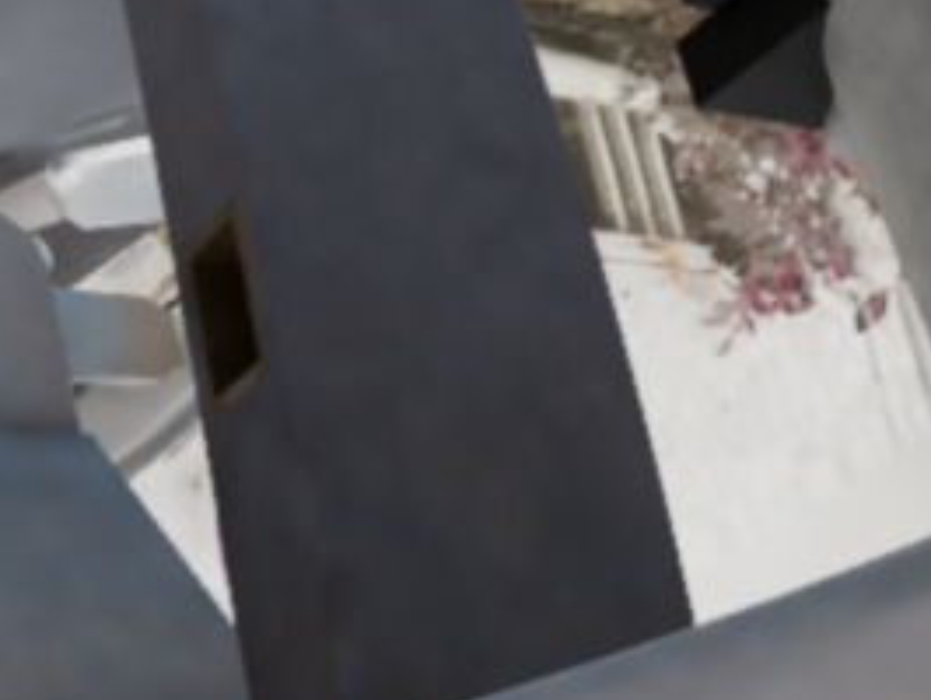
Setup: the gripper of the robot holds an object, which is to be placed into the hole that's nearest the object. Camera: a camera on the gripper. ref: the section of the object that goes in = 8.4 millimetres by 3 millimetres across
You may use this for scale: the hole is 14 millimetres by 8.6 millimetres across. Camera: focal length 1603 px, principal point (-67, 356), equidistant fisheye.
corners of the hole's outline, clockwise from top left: (231, 215), (260, 360), (215, 400), (190, 260)
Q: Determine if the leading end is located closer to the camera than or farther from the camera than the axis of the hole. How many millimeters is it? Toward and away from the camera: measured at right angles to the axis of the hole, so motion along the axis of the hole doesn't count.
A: 5 mm farther
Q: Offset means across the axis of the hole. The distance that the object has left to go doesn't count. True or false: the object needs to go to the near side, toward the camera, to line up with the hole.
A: True
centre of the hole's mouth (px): (223, 308)
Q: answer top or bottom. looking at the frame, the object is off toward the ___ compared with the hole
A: bottom
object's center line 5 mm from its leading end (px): (128, 339)
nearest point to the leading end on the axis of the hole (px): (200, 307)
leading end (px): (173, 342)
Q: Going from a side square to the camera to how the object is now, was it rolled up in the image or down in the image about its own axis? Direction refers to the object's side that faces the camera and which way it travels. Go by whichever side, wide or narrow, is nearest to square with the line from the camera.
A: up
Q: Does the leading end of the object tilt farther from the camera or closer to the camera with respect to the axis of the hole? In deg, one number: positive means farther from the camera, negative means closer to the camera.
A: 10
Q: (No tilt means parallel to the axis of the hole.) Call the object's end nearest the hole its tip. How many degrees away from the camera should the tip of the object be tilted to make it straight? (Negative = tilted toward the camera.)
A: -10°
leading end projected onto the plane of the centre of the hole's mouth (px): (196, 343)
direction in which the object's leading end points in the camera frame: [0.88, 0.05, 0.47]
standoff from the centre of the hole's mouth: 2 mm
